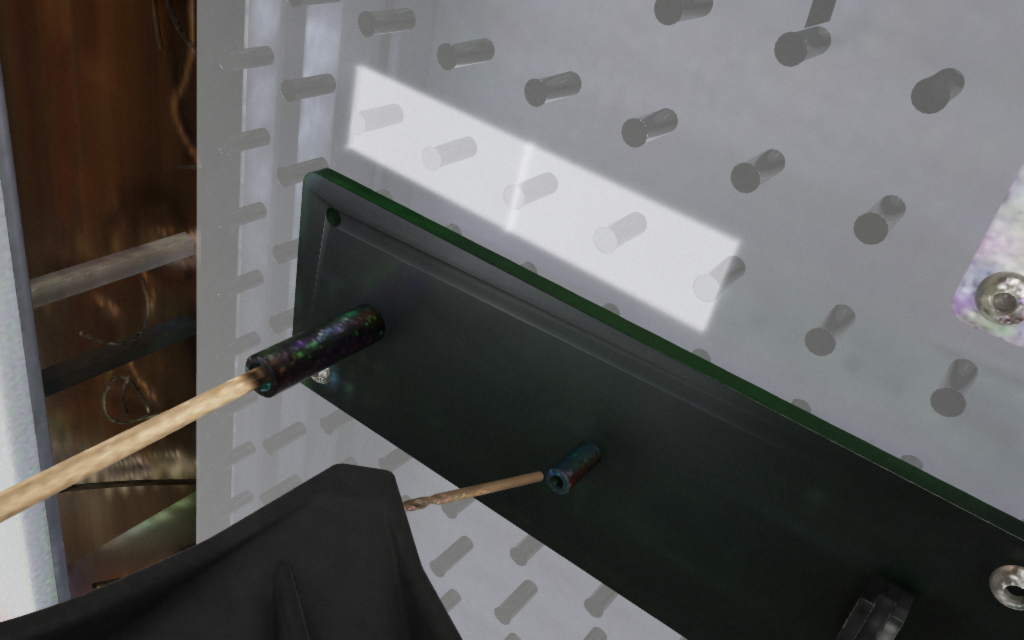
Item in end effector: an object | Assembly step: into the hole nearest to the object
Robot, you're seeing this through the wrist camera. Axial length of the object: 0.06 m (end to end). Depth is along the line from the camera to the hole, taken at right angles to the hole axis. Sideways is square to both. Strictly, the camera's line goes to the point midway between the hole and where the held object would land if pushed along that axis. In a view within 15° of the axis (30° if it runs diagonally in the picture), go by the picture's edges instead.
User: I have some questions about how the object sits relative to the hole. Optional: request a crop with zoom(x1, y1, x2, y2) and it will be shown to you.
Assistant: zoom(420, 410, 600, 590)
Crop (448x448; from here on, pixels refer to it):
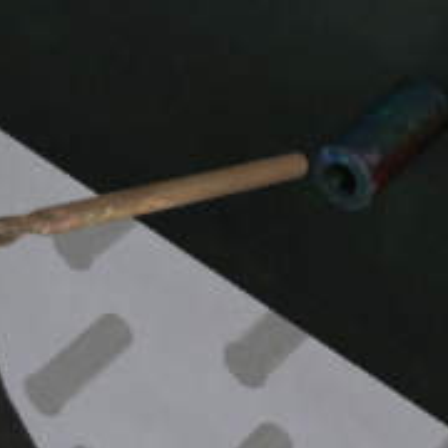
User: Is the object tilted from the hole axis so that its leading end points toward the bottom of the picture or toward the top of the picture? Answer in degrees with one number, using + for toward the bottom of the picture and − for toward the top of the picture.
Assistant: 19
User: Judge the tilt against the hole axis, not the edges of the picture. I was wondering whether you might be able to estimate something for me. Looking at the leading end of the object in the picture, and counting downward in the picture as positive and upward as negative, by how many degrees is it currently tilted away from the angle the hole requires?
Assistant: +19°
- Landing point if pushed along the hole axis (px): (310, 155)
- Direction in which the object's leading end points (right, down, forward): [0.72, -0.04, 0.69]
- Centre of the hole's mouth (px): (340, 179)
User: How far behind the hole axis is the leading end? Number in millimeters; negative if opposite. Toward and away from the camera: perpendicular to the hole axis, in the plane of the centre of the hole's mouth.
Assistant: 0.9
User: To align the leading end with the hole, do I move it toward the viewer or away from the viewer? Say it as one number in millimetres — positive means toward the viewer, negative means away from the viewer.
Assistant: 0.9
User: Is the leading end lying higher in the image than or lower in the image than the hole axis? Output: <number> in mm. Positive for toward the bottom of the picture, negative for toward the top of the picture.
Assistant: -3.4
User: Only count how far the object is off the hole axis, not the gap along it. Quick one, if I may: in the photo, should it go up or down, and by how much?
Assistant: Down, 3.4 mm
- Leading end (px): (300, 164)
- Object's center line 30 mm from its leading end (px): (41, 223)
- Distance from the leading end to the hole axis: 3.5 mm
